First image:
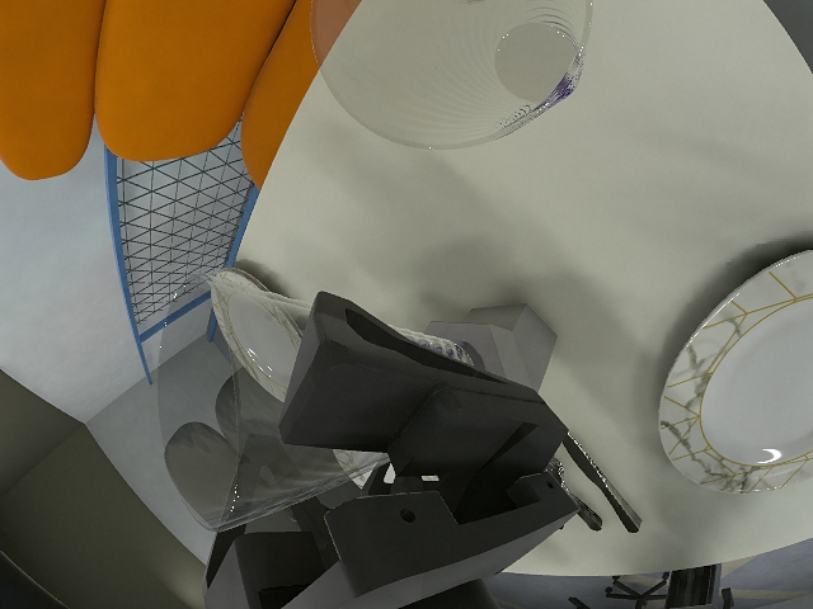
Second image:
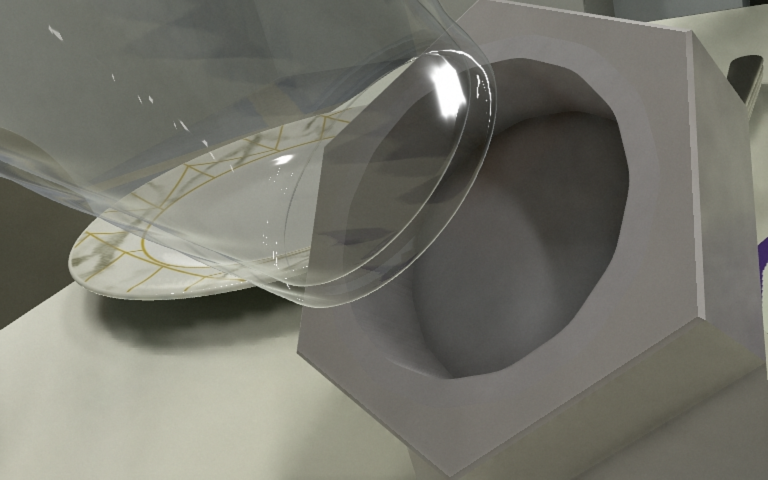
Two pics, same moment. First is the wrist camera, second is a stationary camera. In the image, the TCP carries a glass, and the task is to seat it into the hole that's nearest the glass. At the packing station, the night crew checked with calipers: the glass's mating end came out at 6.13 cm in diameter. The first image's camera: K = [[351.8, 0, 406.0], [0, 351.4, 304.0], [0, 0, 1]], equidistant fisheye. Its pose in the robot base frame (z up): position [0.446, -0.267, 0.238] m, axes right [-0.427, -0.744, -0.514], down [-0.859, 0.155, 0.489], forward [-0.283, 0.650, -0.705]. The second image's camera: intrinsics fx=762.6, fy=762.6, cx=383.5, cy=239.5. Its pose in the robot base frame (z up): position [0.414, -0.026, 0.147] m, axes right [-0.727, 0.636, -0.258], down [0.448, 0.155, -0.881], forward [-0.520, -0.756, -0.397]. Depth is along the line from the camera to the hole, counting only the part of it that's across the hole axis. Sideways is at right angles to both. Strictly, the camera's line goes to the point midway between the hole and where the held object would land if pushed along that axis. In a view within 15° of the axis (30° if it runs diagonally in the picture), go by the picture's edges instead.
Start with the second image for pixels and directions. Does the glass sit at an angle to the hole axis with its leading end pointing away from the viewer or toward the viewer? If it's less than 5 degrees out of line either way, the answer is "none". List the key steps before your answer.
Leading end at [375, 169]
30 mm back along its center line: [248, 75]
If it were straight, that would be at [252, 97]
The difference has a component of 18.0 px away from the viewer
At about 3.23 px/mm, that's 18.0 / 3.23 = 5.6 mm
Its tail end leans asin(5.6 / 30) = 11° that way, so its leading end points toward the viewer
Final answer: Toward
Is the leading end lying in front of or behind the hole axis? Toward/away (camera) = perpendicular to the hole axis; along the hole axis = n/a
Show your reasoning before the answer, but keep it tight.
The second image: leading end at [375, 169], hole at [466, 211]
The first image: leading end at [436, 384], hole at [446, 386]
Let g be the gap along the axis, d the offset away from the second image's camera, and s the offset downward in the second image
s ≈ 2.0 mm
In the second image it looks 18.4 mm out along the axis: 0.66 g + 0.75 d - 0.01 s = 18.4
In the first image it looks 6.1 mm out along the axis: 0.64 g - 0.76 d - 0.13 s = 6.1
Solving: g = 19.1 mm, d = 7.7 mm
Final answer: Behind
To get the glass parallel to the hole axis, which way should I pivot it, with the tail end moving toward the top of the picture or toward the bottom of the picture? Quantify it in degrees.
5 degrees down
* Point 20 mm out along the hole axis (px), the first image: [426, 384]
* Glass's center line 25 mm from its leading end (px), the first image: [413, 387]
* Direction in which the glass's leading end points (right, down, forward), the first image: [0.60, 0.12, 0.79]
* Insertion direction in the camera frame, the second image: [0.64, 0.32, 0.70]
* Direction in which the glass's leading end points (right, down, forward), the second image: [0.69, 0.46, 0.56]
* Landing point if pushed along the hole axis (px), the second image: [436, 205]
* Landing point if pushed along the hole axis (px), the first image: [455, 386]
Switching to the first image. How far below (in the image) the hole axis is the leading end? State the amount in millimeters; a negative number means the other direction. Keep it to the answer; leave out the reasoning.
-0.7
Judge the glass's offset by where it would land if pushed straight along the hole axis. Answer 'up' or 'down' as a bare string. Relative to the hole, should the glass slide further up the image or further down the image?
down
